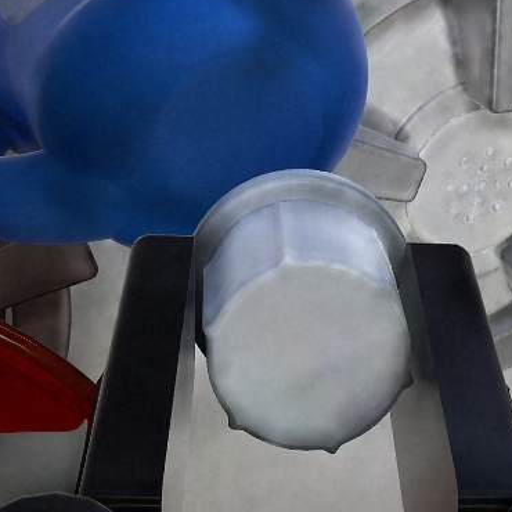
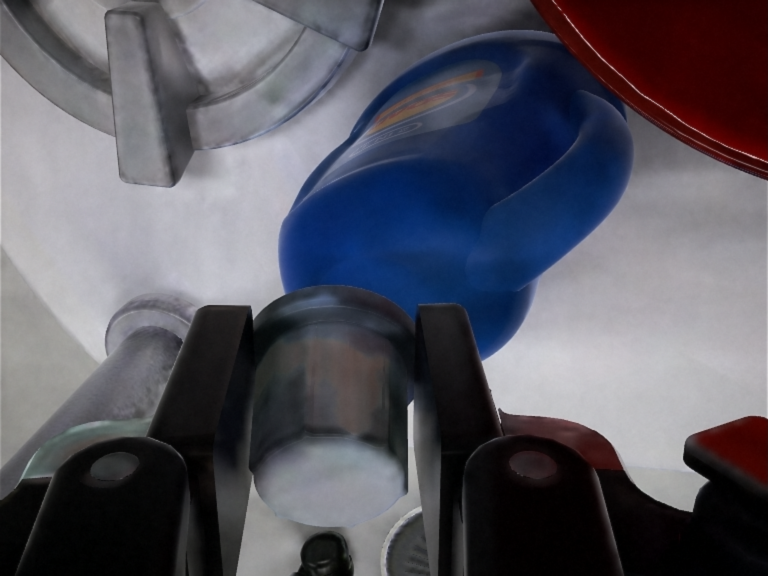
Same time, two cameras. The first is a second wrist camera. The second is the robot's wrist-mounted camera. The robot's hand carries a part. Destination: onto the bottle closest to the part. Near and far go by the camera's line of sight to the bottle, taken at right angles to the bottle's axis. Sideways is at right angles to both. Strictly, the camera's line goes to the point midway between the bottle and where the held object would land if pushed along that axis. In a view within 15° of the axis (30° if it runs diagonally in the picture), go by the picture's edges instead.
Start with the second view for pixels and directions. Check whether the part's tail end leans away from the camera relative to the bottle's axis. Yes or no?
yes

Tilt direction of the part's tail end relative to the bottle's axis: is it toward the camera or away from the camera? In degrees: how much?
away, 2°

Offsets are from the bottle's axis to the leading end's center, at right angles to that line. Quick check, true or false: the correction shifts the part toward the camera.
False

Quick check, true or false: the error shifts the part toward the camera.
True

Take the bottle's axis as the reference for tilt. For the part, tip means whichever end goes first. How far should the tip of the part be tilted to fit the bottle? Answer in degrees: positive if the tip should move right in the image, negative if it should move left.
+20°

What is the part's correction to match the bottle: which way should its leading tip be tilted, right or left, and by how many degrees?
Right, 20 degrees
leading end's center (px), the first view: (297, 278)
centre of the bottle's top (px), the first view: (240, 136)
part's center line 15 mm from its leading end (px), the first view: (305, 324)
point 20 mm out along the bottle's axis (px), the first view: (290, 196)
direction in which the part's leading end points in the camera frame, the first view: [-0.10, -0.22, 0.97]
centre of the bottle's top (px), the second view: (379, 315)
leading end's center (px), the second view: (334, 351)
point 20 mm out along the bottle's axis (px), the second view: (342, 379)
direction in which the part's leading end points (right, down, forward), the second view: [-0.02, -0.64, 0.77]
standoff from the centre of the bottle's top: 24.8 mm
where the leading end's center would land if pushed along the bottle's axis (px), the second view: (381, 274)
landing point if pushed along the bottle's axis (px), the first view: (236, 193)

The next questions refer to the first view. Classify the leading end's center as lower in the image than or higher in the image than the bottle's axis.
lower
